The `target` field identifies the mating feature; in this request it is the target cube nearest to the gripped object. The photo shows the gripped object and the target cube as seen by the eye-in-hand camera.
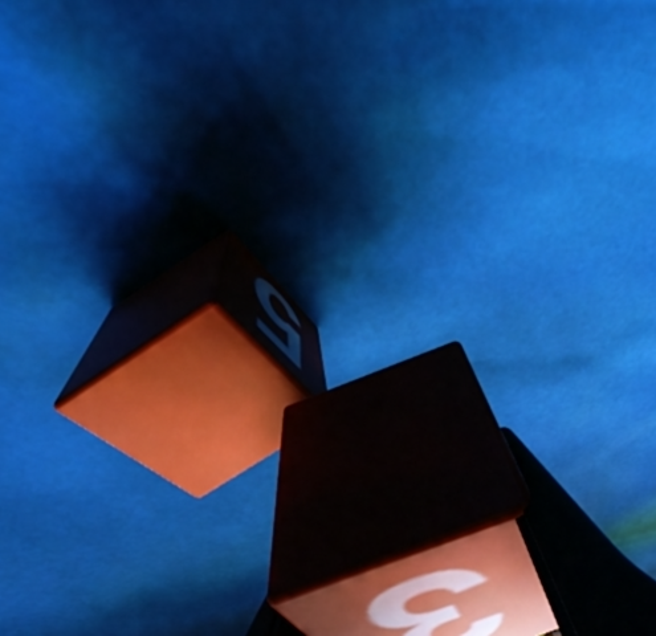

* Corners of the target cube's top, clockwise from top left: [46, 409], [212, 298], [334, 418], [197, 502]

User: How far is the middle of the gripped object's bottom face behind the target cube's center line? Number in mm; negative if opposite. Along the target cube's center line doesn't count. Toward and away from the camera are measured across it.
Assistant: +5.2

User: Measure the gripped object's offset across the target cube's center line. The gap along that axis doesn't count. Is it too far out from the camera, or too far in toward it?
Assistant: Too far out from the camera, 5.2 mm.
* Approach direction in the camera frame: [-0.23, -0.51, 0.83]

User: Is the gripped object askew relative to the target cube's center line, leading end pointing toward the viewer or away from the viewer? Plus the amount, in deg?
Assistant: 1° toward

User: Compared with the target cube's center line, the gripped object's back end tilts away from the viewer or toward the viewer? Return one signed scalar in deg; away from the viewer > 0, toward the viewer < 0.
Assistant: +1

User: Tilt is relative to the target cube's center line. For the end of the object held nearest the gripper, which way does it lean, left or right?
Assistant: left

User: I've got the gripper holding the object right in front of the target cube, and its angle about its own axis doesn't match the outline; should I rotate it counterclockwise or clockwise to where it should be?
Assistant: Rotate it 10° counterclockwise.

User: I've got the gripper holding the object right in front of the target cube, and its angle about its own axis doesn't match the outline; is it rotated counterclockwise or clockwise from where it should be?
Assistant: It's rotated 10° clockwise from where it should be.
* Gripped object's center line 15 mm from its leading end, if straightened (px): [424, 505]
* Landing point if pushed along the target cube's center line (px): [395, 413]
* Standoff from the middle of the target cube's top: 4.6 mm
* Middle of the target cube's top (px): [204, 414]

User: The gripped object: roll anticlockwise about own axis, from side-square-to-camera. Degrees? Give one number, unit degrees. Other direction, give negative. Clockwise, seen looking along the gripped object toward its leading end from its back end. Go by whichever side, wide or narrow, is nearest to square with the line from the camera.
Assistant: +12
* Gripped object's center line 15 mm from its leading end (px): [416, 507]
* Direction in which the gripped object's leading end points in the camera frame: [-0.16, -0.53, 0.83]
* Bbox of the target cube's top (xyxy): [46, 298, 334, 502]
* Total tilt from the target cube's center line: 5°
